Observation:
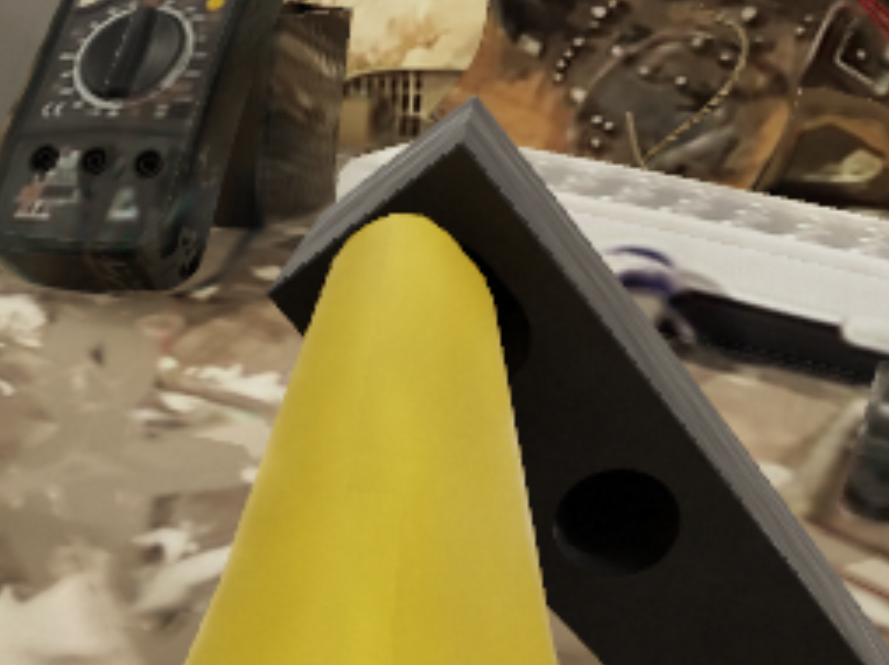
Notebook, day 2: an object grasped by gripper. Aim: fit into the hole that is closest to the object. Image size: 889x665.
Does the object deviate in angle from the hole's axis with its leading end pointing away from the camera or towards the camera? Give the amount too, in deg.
towards, 1°

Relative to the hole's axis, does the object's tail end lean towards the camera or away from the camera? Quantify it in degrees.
away, 1°

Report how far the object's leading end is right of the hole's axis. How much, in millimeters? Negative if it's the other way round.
-3.9

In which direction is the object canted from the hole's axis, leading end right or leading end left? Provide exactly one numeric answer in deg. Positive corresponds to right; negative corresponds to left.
-4

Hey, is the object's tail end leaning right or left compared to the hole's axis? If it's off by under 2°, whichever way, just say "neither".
right

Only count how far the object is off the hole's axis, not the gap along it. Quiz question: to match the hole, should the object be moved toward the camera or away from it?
Away from it
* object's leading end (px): (413, 284)
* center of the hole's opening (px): (447, 323)
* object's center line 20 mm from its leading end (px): (405, 380)
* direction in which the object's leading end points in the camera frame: [-0.06, -0.38, 0.92]
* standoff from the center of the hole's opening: 2.6 mm
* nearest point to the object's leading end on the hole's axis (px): (445, 333)
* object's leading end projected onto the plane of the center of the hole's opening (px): (415, 276)
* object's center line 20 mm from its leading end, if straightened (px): (387, 372)
